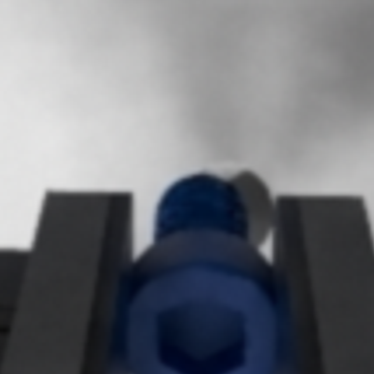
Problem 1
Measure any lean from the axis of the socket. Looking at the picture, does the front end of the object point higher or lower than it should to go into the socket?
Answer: higher
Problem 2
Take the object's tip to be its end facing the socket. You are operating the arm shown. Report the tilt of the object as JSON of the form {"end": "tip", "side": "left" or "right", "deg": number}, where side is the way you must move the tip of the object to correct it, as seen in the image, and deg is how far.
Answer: {"end": "tip", "side": "right", "deg": 13}
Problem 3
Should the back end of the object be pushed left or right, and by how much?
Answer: Left, 13°
